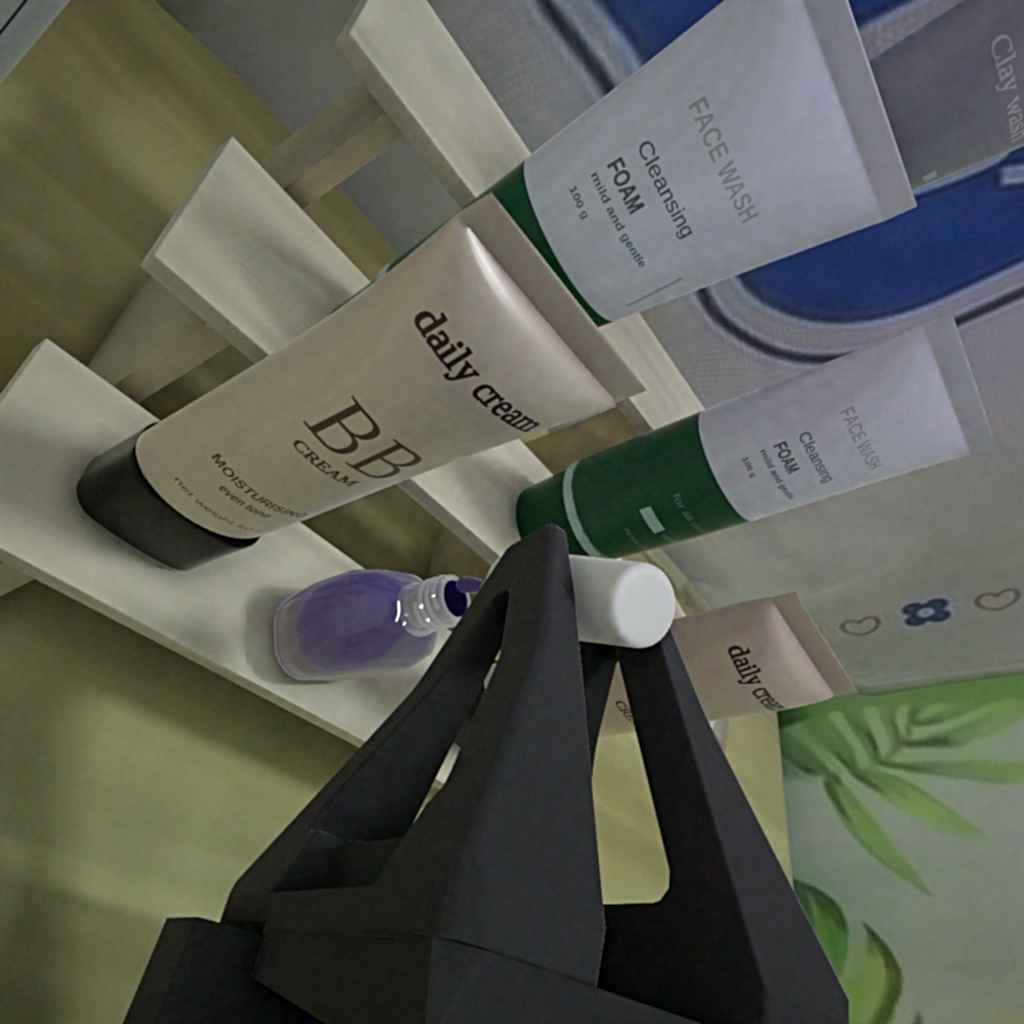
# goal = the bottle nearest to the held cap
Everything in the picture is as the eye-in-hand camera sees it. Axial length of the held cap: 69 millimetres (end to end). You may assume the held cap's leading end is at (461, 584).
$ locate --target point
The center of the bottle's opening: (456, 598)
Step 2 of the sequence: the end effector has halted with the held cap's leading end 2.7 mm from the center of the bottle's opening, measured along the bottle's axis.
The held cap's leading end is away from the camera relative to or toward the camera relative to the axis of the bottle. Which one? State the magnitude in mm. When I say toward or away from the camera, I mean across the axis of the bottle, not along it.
0.0 mm
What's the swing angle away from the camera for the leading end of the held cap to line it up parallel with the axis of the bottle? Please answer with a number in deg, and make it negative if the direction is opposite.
-29
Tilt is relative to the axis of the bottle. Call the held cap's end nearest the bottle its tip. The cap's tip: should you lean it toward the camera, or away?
toward
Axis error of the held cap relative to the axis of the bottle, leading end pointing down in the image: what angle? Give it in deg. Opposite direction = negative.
-10
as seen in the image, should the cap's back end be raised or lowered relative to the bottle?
it should be raised.
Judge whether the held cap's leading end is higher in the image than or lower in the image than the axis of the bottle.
higher
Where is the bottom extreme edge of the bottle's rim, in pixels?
(461, 616)
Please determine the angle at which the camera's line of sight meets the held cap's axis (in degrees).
26°
